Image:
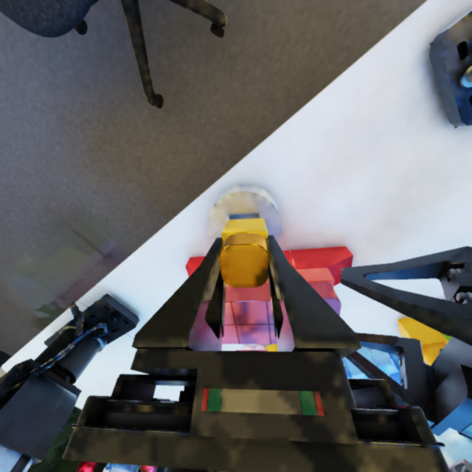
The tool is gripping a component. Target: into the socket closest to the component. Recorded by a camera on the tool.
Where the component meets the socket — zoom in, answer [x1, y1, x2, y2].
[180, 170, 310, 300]
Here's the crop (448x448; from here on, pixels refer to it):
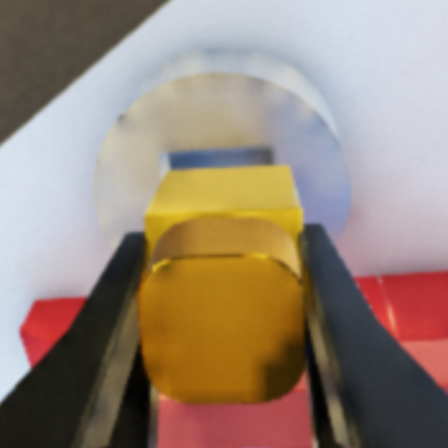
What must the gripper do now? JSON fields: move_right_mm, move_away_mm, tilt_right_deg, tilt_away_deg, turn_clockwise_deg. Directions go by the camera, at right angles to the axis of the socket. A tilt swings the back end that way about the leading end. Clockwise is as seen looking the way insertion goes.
{"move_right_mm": -3.4, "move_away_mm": 2.7, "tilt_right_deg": 0, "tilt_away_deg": 9, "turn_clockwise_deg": -2}
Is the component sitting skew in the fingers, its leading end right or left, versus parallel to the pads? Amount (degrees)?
0.0 degrees
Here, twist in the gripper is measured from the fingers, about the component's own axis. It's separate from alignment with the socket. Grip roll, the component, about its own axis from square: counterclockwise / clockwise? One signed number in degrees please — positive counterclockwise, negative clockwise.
-1.0
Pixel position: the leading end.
(230, 226)
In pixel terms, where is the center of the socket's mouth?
(219, 201)
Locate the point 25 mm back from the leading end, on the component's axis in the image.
(227, 262)
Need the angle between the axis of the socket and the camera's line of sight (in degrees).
25.2
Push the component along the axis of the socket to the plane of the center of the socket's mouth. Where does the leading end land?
(233, 193)
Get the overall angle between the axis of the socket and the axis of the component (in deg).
9.2
